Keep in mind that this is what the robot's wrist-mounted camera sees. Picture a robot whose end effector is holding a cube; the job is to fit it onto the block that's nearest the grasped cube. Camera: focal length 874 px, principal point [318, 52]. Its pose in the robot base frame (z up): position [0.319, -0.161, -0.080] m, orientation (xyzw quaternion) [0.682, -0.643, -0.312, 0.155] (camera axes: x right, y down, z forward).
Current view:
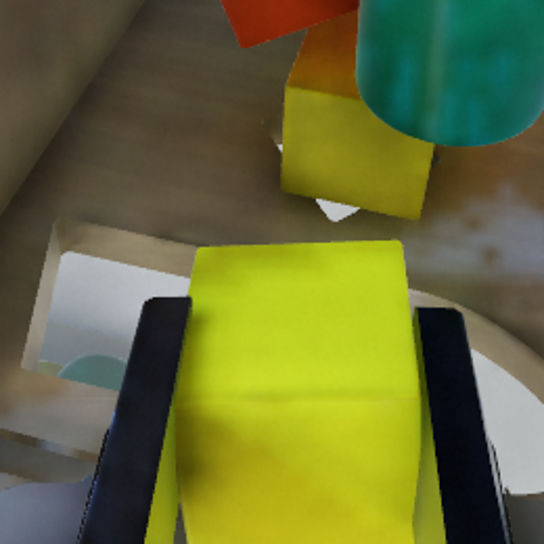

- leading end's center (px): [304, 320]
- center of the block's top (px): [354, 157]
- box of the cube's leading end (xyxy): [196, 237, 404, 395]
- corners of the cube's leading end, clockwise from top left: [196, 244], [402, 237], [404, 389], [217, 395]
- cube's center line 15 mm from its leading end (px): [301, 397]
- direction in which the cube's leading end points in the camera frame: [0.01, -0.43, 0.90]
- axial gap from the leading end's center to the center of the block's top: 40.4 mm
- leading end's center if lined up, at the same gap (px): [304, 339]
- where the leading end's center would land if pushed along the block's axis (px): [356, 137]
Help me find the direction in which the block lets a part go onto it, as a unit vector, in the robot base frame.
[0.00, 0.00, -1.00]
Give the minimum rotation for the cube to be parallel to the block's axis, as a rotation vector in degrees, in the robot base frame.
[-12, -14, 0]
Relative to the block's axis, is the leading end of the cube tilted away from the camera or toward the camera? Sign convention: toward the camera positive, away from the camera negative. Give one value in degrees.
-16
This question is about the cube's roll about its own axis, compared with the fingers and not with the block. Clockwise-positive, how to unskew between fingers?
+6°
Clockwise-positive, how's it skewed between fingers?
-6°
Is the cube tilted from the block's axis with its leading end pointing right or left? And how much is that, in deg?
10° left
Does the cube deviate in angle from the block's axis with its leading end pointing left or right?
left
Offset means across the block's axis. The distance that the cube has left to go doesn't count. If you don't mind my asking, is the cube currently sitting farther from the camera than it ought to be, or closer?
closer
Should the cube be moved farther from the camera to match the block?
Yes
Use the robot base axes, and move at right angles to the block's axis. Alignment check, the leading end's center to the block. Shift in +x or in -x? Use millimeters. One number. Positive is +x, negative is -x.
-5.3
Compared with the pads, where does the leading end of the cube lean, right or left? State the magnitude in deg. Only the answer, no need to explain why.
0°
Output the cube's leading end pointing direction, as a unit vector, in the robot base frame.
[-0.23, 0.21, -0.95]
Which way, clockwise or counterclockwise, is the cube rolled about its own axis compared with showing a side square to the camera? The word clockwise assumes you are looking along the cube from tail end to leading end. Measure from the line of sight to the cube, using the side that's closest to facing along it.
counterclockwise
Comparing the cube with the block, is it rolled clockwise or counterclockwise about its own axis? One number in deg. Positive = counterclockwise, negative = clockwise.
+8
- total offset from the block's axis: 5.3 mm
